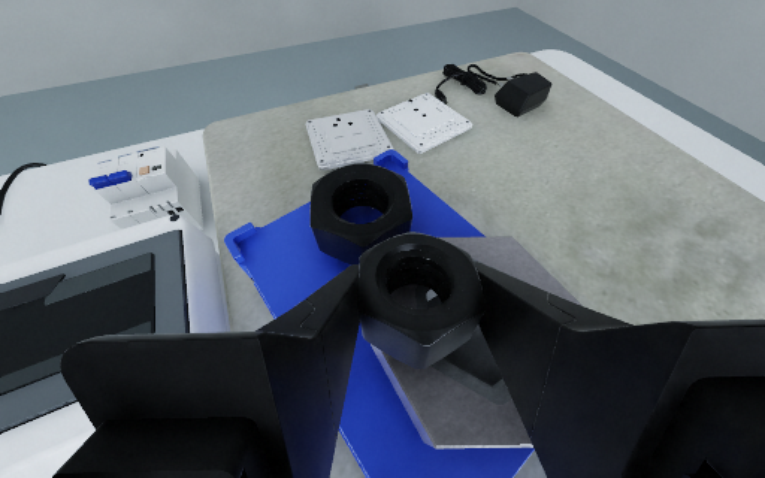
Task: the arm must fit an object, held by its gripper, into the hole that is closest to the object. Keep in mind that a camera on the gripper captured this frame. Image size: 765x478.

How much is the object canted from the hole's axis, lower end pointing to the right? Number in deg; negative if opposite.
1
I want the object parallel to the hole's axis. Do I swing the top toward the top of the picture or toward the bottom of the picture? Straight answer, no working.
Down
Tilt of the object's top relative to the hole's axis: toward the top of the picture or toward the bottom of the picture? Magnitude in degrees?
Up, 9 degrees
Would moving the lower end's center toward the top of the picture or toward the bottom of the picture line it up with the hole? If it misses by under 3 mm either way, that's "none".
none
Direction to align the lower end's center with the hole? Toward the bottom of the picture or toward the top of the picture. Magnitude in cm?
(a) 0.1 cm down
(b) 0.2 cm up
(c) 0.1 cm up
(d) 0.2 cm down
d
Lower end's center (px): [413, 312]
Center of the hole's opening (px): [482, 320]
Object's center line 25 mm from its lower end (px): [418, 278]
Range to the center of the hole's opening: 12.9 cm
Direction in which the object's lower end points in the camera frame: [0.02, 0.67, 0.74]
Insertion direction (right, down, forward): [-0.01, 0.55, 0.84]
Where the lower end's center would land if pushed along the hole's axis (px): [412, 315]
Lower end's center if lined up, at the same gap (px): [484, 318]
